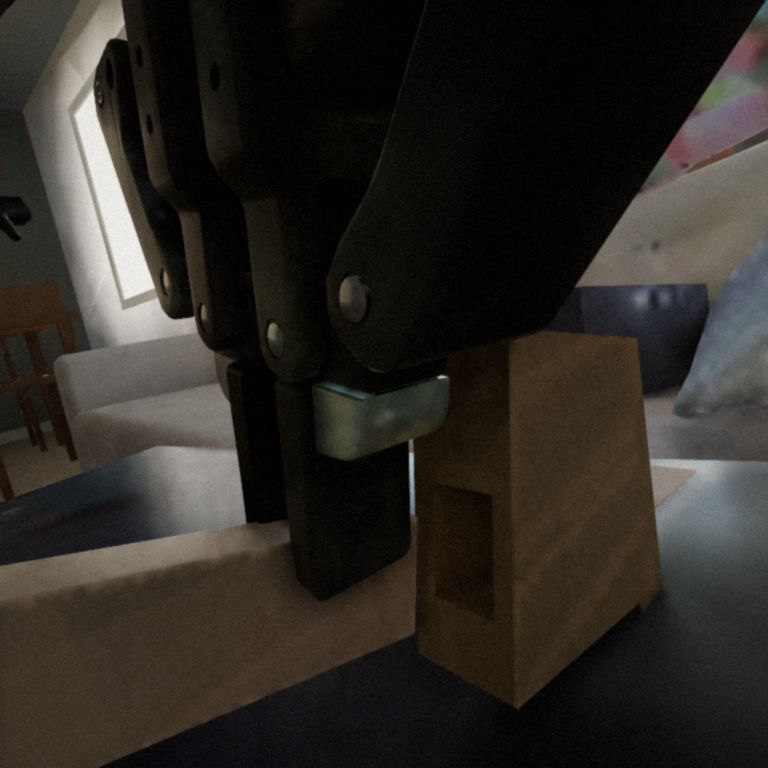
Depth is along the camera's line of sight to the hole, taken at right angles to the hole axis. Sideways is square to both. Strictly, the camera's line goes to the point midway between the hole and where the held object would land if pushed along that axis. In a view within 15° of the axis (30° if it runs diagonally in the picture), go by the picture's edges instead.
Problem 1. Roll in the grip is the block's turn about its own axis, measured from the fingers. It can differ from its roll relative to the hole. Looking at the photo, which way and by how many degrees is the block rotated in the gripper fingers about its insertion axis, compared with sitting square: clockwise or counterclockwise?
counterclockwise, 10°
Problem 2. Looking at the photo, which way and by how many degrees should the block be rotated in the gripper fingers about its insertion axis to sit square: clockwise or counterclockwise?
clockwise, 10°
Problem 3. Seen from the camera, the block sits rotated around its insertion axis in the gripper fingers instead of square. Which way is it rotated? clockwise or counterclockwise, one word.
counterclockwise
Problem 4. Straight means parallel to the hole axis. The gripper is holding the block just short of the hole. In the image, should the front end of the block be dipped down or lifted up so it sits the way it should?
up
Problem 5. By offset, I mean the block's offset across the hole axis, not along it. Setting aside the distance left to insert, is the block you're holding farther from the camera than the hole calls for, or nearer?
Farther
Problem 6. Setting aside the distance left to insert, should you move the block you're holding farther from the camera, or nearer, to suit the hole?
Nearer
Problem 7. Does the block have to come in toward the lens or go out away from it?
in
